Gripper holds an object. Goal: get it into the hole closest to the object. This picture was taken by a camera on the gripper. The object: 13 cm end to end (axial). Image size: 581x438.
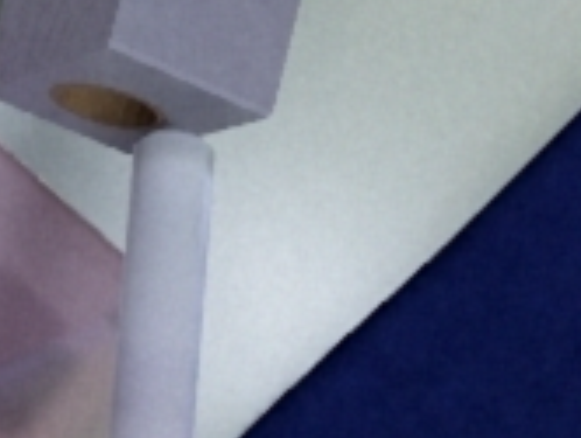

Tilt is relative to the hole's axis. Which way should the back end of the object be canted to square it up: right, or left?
It should be canted left.

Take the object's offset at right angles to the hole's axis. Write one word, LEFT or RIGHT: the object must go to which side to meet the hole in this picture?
LEFT

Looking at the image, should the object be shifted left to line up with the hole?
Yes

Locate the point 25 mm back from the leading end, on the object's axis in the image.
x=153, y=406

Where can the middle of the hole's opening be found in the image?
x=108, y=107

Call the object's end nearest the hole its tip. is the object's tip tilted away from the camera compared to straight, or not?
yes

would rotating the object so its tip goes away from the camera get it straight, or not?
no

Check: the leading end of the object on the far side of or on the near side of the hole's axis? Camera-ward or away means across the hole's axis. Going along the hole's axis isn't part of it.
Near side

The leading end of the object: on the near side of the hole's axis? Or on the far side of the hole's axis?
Near side

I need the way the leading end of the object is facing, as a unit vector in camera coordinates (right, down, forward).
[0.08, -0.96, 0.25]

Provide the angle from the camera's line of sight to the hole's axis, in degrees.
73 deg

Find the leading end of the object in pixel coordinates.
x=175, y=140

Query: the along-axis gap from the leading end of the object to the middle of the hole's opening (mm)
2.8 mm

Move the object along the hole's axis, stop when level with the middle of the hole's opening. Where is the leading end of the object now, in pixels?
x=182, y=111
